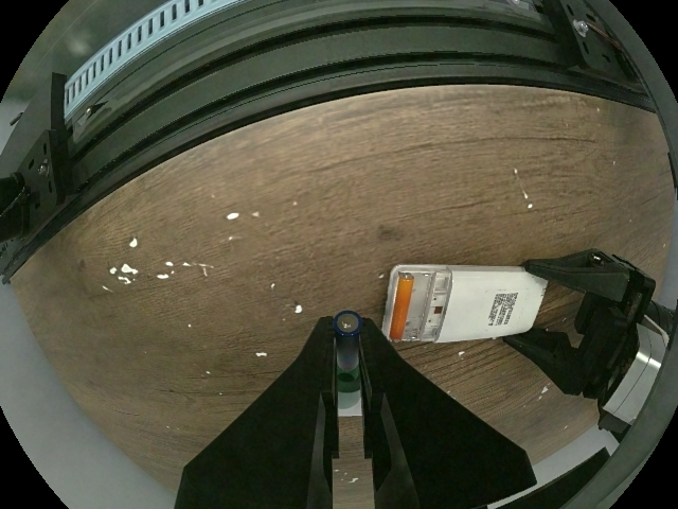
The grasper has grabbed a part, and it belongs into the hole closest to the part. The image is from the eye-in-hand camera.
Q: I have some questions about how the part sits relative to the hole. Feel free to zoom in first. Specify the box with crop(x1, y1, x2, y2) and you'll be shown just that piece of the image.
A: crop(280, 290, 390, 400)
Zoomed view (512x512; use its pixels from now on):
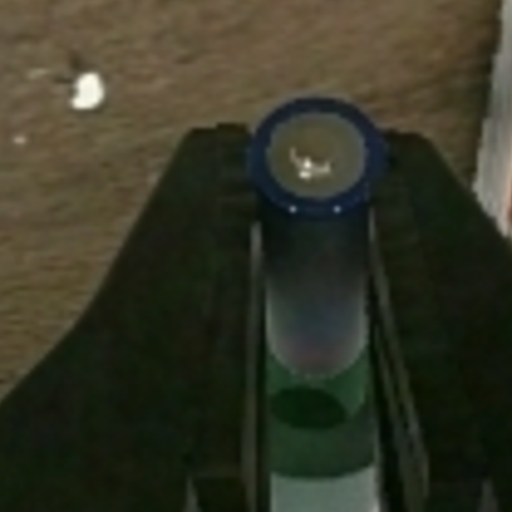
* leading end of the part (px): [317, 334]
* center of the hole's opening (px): [312, 381]
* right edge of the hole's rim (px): [366, 390]
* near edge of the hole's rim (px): [302, 429]
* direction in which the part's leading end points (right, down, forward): [0.03, 0.67, 0.75]
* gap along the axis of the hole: 5.4 mm
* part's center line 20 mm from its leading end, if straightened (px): [333, 249]
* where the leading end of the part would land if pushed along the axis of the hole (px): [313, 353]
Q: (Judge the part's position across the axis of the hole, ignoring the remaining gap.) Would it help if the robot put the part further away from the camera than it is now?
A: No
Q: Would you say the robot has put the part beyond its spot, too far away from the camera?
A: Yes
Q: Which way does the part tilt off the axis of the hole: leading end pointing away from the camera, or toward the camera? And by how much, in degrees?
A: 6° away
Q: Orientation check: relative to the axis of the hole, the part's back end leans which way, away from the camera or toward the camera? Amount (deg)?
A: 6° toward
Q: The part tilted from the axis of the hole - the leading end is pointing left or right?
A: right
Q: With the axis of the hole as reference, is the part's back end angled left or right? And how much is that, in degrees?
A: 3° left
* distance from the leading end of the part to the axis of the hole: 3.3 mm
